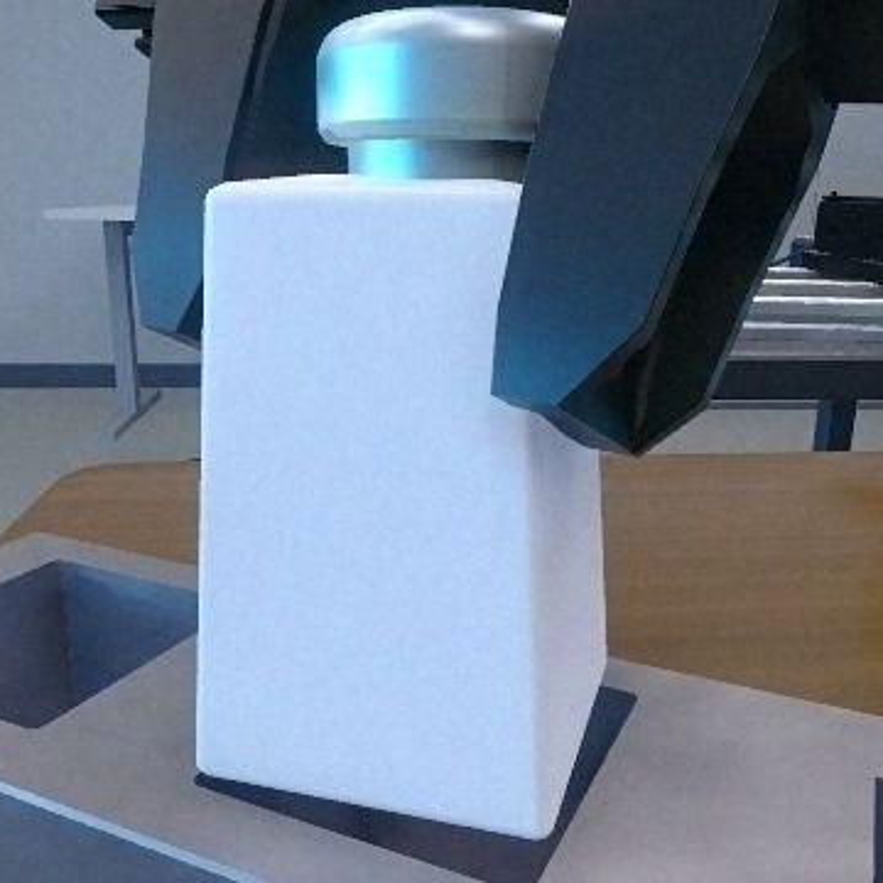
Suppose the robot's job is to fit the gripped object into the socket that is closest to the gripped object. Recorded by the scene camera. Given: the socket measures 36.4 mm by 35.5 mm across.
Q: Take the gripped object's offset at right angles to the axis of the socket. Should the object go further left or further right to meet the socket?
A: right
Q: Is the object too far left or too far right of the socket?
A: left
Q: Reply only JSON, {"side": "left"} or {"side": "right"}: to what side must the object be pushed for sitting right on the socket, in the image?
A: {"side": "right"}
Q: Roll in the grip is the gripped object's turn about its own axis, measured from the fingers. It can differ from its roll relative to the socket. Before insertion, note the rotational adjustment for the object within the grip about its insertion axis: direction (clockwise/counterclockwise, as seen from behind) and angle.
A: Clockwise, 14°
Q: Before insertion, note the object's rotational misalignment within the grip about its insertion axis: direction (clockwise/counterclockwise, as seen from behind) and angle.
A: Counterclockwise, 14°
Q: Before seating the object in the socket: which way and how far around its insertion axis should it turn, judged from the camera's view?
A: clockwise 8°
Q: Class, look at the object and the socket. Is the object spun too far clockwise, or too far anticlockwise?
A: anticlockwise
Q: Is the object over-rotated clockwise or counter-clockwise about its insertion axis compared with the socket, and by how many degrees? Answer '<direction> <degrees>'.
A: counter-clockwise 8
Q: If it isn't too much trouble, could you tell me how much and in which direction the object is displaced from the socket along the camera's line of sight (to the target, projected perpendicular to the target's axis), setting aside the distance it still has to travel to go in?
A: 1.9 mm away from the camera
